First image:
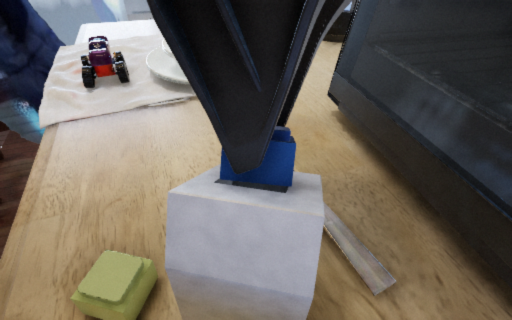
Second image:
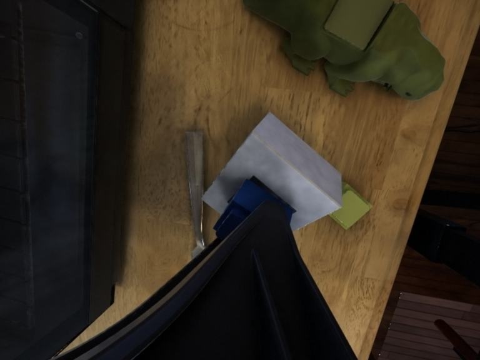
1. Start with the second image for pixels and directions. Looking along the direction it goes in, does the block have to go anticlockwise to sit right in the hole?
No
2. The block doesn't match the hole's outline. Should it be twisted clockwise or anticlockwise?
clockwise
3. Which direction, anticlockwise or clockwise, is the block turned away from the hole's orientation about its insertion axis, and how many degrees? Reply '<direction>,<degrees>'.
anticlockwise,7
